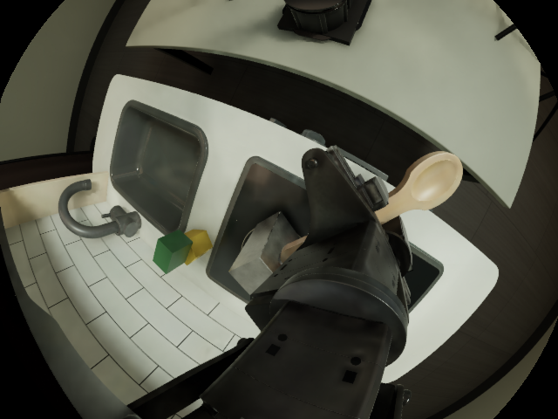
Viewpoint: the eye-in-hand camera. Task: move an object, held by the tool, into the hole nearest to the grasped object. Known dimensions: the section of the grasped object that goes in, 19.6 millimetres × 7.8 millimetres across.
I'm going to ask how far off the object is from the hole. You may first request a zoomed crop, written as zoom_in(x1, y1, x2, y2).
zoom_in(240, 230, 340, 330)
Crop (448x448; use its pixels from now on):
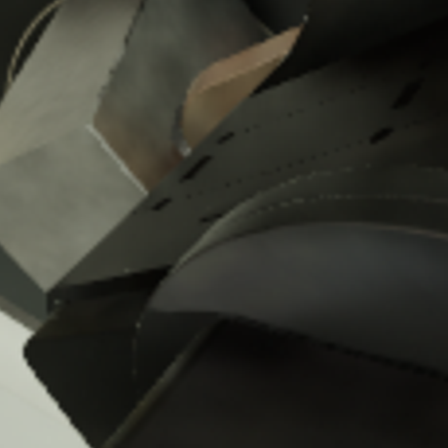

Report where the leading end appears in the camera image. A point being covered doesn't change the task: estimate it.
(194, 138)

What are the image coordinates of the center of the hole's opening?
(208, 163)

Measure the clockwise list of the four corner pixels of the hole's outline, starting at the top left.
(179, 103), (245, 186), (238, 223), (168, 137)

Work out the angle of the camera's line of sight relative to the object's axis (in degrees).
63

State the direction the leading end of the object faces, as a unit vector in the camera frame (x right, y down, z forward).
[-0.80, 0.47, 0.37]

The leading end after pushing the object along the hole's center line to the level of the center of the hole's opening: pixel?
(172, 148)

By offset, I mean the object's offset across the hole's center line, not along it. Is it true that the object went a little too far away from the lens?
No

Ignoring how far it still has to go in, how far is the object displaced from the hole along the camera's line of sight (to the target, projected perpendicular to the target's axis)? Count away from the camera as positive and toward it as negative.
-10.8 mm
